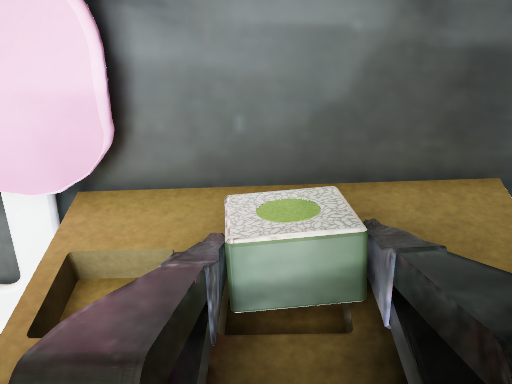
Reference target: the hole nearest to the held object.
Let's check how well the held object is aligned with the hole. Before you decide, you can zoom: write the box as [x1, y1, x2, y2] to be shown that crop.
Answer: [190, 144, 430, 384]
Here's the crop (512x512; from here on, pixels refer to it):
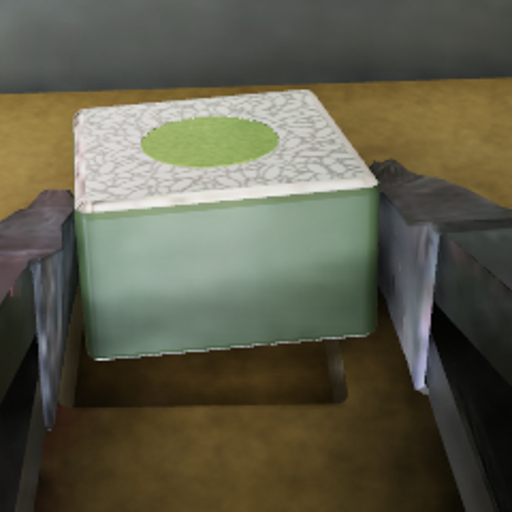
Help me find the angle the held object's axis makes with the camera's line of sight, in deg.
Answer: 58°
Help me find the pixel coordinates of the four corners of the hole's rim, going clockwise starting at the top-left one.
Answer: (78, 220), (319, 213), (349, 403), (56, 408)
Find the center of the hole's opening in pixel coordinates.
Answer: (199, 302)
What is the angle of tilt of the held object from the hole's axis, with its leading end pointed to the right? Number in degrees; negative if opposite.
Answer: 0
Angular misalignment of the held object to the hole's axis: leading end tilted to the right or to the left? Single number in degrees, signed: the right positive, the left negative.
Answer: 0
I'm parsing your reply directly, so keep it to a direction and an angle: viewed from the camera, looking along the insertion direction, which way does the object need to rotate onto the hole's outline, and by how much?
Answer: clockwise 7°
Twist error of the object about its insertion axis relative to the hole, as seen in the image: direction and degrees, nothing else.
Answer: counterclockwise 7°
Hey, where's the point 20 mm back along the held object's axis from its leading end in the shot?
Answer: (210, 149)
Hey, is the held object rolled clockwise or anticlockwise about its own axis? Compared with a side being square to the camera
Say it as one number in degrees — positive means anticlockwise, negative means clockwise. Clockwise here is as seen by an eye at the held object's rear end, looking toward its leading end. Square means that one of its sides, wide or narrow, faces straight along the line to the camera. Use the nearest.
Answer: 7
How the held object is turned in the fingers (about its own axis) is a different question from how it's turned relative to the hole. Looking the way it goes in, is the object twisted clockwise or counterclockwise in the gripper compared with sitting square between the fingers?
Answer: It's twisted counterclockwise in the gripper.
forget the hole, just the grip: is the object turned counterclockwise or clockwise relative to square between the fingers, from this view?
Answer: counterclockwise
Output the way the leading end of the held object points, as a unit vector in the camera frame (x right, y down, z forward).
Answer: [0.05, 0.92, 0.39]
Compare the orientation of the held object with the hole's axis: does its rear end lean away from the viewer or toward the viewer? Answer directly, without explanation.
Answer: Away
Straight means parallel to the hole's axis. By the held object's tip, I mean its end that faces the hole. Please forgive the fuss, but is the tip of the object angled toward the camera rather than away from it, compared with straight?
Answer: Yes
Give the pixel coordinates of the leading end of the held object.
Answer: (214, 274)
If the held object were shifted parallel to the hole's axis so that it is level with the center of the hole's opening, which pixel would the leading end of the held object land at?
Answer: (215, 302)
